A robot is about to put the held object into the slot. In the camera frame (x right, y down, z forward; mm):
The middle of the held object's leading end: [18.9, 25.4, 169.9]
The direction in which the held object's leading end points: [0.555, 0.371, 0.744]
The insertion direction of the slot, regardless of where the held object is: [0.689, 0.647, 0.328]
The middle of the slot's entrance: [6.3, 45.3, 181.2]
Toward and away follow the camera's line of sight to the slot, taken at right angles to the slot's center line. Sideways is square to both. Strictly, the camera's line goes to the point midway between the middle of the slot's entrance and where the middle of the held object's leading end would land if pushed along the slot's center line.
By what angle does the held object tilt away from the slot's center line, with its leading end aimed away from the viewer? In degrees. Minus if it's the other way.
+28.6
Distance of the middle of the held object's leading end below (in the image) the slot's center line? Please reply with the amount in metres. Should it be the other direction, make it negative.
-0.022
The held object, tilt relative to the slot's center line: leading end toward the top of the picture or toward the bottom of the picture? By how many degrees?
Up, 9.4°
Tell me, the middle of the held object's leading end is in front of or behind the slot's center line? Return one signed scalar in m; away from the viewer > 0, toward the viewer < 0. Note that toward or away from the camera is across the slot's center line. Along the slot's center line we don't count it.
-0.012
